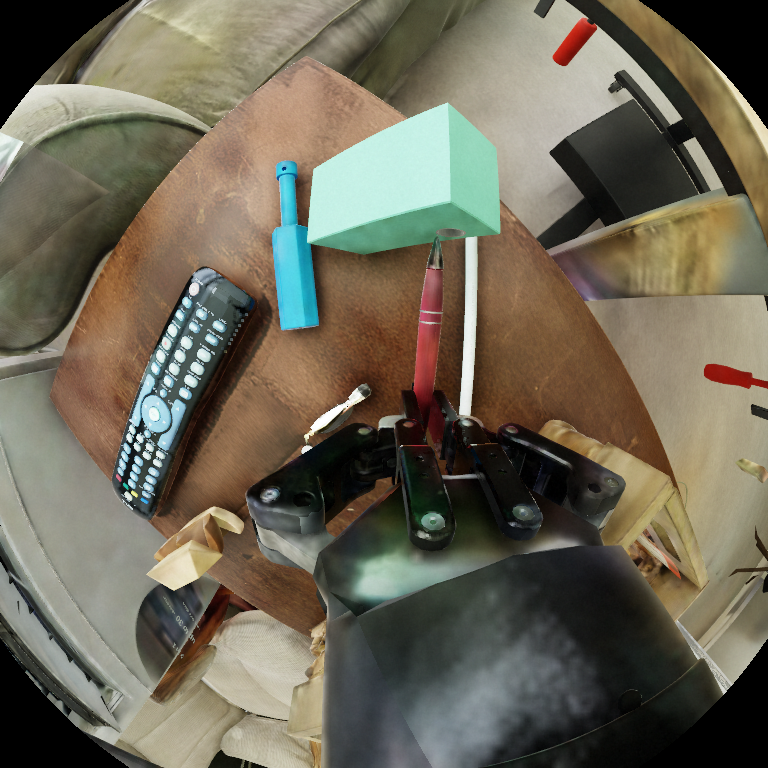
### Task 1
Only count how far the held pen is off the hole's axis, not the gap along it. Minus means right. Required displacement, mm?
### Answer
-6.2 mm
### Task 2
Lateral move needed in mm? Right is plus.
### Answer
6.2 mm
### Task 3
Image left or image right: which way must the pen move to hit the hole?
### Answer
Image right
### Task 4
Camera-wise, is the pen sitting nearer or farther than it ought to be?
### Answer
farther
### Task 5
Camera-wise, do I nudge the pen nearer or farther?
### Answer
nearer
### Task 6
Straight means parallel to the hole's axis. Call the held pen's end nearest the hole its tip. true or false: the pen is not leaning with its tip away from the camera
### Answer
true
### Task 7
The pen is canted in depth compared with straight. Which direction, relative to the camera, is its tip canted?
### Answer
Toward the camera
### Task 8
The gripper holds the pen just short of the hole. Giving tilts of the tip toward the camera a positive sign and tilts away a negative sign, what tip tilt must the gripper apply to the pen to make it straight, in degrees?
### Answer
-12°
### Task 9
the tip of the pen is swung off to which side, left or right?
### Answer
right
